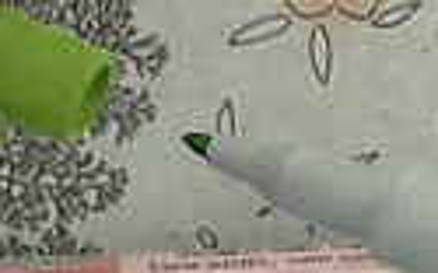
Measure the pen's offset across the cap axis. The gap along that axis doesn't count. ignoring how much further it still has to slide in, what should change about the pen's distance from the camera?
make it farther
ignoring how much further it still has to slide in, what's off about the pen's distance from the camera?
it's too close
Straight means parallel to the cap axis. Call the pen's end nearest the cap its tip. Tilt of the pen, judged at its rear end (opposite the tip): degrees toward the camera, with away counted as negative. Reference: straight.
13°
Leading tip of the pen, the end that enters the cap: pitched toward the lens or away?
Away
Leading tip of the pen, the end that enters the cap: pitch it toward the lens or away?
Toward the lens
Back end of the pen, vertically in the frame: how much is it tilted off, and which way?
2°, up
